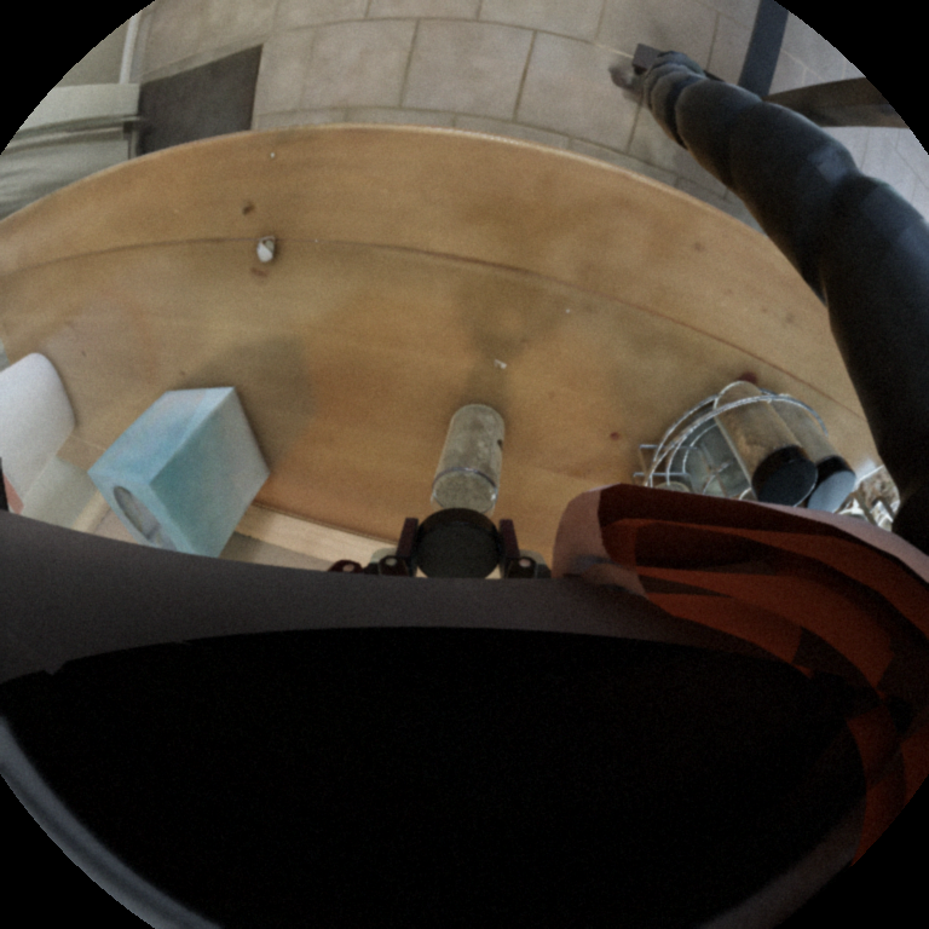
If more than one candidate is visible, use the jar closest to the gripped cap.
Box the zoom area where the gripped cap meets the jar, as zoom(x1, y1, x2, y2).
zoom(400, 410, 570, 580)
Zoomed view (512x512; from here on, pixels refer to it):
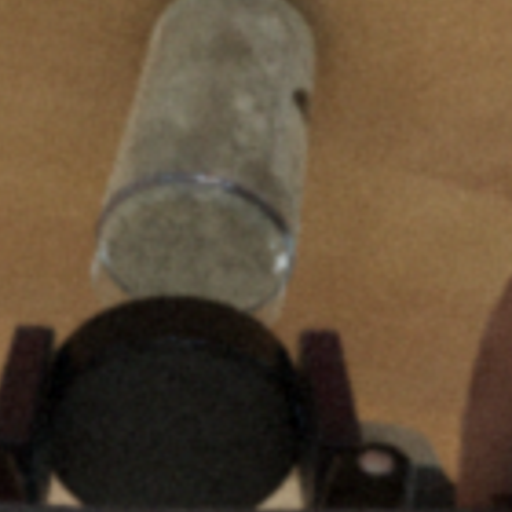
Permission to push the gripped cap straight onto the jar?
No. Swing the gripped cap's rear end 8° to the left and 13° further from the camera, pivoting on its leading end. Shift the gripped cap 1 mm to the left and 13 mm further from the camera. Then slide it straight on.
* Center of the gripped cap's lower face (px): (172, 396)
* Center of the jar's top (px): (186, 290)
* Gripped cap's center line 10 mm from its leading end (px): (172, 434)
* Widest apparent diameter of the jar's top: 195 px
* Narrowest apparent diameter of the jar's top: 131 px
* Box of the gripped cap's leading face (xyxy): [45, 293, 297, 485]
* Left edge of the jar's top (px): (91, 270)
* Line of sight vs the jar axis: 47°
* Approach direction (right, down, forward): [0.14, -0.65, 0.75]
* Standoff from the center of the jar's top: 38 mm
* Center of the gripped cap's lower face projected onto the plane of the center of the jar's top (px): (201, 247)
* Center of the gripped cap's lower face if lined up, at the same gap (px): (157, 436)
